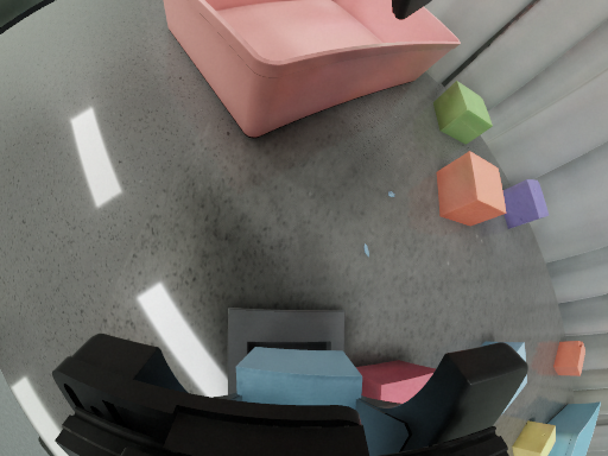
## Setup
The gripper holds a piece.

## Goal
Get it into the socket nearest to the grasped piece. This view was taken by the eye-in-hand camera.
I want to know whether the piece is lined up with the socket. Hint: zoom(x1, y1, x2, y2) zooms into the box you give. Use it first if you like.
zoom(220, 310, 360, 450)
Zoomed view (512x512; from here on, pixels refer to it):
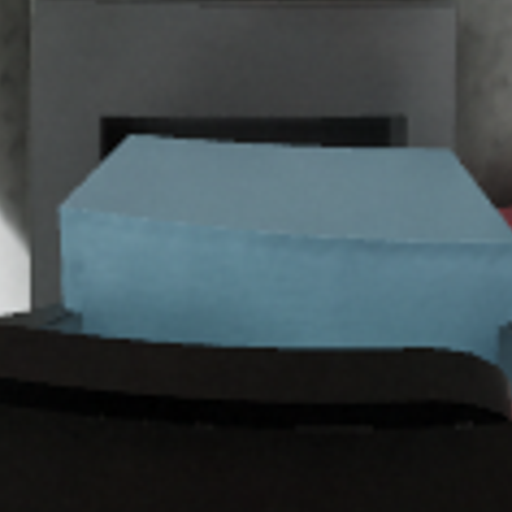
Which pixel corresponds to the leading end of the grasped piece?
[285, 288]
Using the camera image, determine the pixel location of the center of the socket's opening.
[257, 261]
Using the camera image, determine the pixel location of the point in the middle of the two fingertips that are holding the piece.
[279, 316]
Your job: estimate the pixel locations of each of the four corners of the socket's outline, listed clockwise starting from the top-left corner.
[101, 115], [407, 111], [399, 377], [102, 400]
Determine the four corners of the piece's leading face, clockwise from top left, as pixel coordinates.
[130, 134], [451, 146], [435, 419], [126, 407]
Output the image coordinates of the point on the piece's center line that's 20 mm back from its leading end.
[283, 323]
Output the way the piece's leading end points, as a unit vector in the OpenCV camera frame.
[-0.01, 0.27, 0.96]
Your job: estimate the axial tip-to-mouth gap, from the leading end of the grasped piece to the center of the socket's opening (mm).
19.3 mm
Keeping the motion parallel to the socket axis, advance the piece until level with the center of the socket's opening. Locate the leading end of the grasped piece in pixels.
[259, 260]
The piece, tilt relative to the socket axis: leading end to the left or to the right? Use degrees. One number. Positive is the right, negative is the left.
16
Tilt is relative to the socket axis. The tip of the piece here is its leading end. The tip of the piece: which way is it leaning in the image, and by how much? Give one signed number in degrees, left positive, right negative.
-16°
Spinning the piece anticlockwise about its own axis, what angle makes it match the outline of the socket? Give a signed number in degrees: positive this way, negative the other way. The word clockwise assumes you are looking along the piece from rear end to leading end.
1
